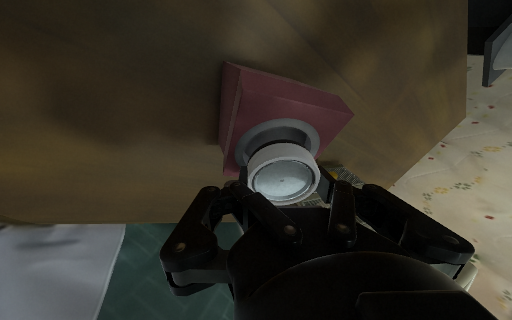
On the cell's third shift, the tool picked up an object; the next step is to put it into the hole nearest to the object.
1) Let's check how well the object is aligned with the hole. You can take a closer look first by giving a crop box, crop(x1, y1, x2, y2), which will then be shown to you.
crop(200, 80, 320, 200)
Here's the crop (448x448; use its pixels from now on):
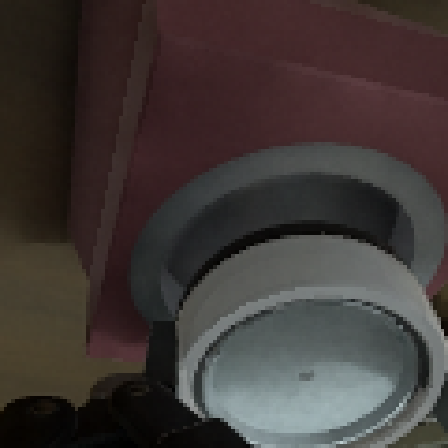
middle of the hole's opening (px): (287, 275)
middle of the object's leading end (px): (295, 320)
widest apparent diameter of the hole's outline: 261 px
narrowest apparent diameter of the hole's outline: 168 px
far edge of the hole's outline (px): (303, 343)
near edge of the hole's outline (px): (264, 179)
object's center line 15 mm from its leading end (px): (303, 357)
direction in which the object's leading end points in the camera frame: [-0.03, -0.64, 0.77]
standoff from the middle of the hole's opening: 7 mm
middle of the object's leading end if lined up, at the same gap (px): (291, 293)
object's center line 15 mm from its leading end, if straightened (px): (306, 363)
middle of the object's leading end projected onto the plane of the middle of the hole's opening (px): (291, 302)
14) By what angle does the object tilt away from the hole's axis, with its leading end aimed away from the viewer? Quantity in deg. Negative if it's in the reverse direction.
11
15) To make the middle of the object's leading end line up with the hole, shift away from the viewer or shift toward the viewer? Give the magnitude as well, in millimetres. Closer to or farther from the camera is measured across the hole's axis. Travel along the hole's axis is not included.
13 mm toward
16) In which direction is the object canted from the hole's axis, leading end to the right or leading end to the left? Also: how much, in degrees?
1° right
